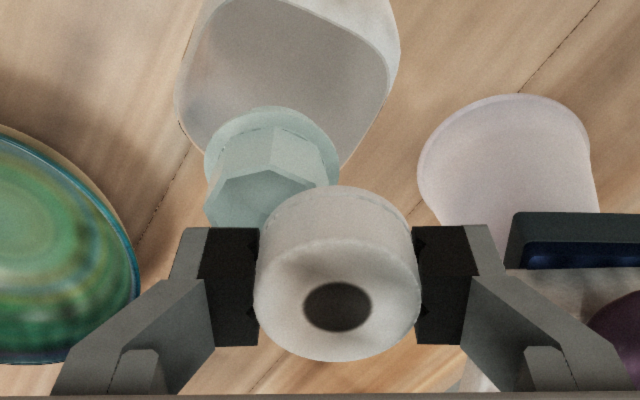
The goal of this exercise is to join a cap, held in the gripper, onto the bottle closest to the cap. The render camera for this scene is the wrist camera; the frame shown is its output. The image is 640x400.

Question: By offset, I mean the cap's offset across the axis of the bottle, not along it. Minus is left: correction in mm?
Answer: -14.8 mm
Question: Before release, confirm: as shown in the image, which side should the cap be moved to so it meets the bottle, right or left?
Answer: Left
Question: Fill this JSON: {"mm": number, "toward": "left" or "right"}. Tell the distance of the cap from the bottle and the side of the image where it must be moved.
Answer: {"mm": 14.8, "toward": "left"}
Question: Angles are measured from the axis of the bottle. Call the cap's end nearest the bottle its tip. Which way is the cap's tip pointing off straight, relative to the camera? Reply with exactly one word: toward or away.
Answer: away
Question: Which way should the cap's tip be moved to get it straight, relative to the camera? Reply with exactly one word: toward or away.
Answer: toward
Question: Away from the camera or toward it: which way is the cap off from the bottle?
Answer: away
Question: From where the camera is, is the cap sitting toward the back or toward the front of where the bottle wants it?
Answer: back
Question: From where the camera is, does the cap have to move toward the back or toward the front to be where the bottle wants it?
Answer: front
